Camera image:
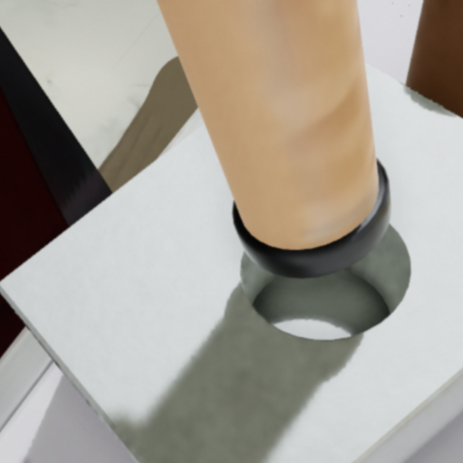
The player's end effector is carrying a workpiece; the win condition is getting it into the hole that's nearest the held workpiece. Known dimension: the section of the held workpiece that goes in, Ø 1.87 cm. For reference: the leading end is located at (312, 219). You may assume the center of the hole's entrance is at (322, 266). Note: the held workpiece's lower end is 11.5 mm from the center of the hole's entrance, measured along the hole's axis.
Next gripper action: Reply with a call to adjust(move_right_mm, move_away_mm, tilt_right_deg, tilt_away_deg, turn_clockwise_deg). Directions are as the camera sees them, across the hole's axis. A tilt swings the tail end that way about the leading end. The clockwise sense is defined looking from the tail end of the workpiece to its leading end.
adjust(1.7, 0.3, 9, -2, 0)
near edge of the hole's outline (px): (317, 339)
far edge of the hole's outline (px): (327, 200)
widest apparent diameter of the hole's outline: 171 px
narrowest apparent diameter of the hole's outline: 138 px
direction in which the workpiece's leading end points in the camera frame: [0.39, 0.46, 0.80]
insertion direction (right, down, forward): [0.25, 0.42, 0.87]
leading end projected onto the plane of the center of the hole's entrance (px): (309, 267)
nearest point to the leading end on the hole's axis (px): (326, 218)
